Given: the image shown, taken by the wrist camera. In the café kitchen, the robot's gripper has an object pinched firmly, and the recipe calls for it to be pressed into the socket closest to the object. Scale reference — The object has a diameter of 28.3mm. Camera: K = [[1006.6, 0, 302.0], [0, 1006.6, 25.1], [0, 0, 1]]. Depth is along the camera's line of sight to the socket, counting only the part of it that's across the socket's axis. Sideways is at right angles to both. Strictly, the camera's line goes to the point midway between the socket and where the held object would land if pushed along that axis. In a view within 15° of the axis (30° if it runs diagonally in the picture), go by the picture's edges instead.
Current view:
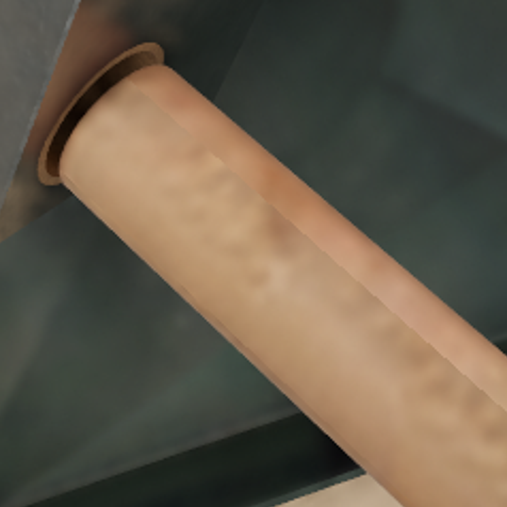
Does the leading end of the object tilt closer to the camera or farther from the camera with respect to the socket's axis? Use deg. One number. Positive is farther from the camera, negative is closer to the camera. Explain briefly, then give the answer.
If it were straight, the object would be seen about 71° from end-on
It's seen about 68° from end-on
Its rear end leans 71 - 68 = 3° closer to the camera, so its leading end points farther from the camera
=> 3
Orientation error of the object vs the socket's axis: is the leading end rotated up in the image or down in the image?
Up
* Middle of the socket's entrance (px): (103, 114)
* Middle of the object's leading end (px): (115, 122)
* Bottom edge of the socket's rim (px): (50, 175)
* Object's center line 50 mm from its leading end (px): (319, 307)
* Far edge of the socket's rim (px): (122, 130)
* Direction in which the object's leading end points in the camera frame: [-0.75, -0.59, 0.30]
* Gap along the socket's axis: 3.5 mm
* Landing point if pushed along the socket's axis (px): (101, 111)
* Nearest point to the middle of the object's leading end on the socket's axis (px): (117, 125)
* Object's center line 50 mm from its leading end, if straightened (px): (328, 298)
